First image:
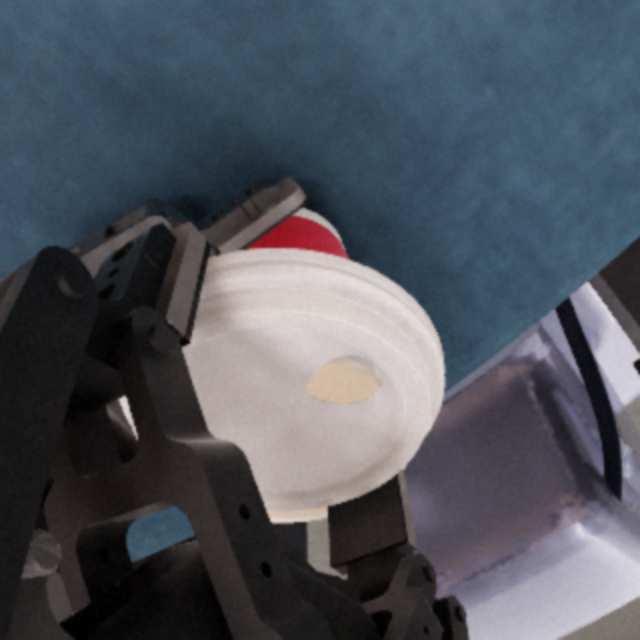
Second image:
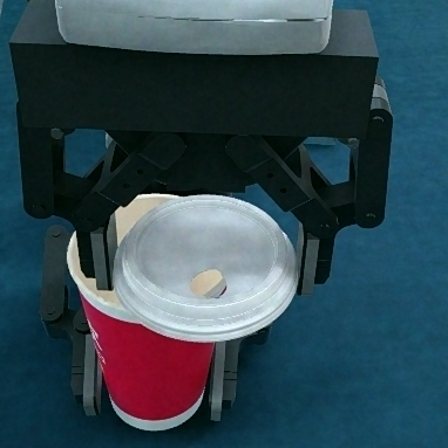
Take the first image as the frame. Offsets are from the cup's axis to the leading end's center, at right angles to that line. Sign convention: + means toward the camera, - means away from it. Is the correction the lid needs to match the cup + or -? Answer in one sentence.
The correction is -.
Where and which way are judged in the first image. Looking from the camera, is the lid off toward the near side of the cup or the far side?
Near side
